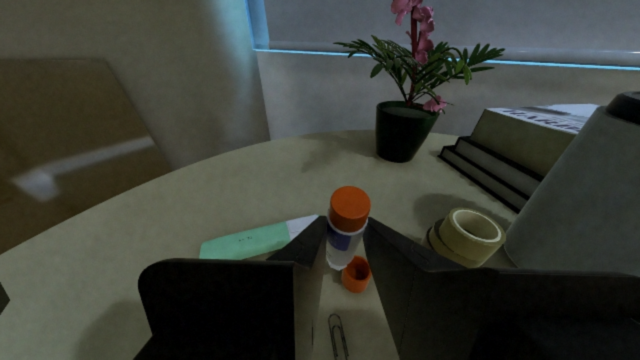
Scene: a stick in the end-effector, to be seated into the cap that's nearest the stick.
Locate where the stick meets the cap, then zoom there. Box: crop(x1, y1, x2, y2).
crop(290, 200, 400, 310)
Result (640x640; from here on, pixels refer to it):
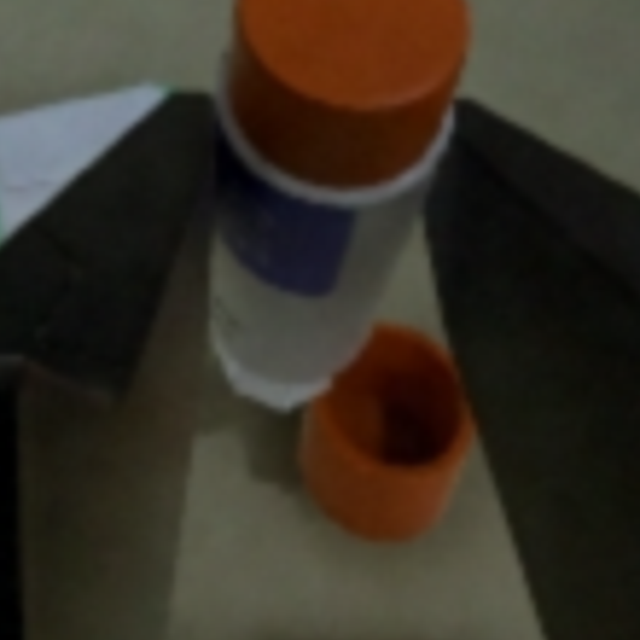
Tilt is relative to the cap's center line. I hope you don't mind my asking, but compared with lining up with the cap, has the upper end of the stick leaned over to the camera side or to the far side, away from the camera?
Camera side
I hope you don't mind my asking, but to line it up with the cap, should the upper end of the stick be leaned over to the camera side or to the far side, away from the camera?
Far side
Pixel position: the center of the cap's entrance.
(393, 396)
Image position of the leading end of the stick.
(278, 341)
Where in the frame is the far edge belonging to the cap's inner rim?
(402, 335)
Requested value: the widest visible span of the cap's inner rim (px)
150
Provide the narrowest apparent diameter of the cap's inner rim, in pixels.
125
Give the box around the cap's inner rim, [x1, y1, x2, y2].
[323, 332, 464, 468]
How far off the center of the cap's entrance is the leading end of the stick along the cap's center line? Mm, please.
6 mm
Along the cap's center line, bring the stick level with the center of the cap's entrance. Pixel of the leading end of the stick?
(274, 366)
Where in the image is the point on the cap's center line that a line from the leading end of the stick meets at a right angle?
(399, 372)
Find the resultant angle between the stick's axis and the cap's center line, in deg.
13
